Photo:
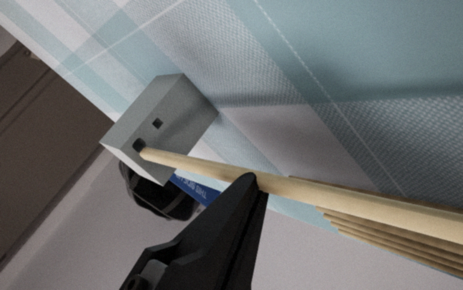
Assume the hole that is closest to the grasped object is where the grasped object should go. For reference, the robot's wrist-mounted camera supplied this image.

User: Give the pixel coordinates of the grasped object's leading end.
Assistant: (145, 153)

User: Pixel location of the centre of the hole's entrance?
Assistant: (139, 145)

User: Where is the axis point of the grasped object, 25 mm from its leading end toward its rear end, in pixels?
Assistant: (164, 158)

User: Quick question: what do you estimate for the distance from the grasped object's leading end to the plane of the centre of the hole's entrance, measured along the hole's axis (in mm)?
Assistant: 2

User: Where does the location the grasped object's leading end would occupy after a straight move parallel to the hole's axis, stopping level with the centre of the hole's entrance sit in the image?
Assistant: (143, 152)

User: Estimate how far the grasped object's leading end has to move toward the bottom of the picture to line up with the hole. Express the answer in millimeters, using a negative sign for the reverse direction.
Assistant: -3

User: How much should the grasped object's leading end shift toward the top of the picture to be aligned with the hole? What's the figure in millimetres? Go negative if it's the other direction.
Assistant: 3

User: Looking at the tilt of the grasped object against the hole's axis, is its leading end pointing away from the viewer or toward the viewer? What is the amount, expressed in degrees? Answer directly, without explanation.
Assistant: 2° away

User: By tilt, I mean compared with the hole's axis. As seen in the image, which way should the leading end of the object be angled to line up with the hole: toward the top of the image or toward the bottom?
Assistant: top

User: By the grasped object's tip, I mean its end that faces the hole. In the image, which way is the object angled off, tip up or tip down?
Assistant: Tip down

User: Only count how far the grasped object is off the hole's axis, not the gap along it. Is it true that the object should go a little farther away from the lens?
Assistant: No

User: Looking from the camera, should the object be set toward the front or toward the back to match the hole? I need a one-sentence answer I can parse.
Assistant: It should be set toward the front.
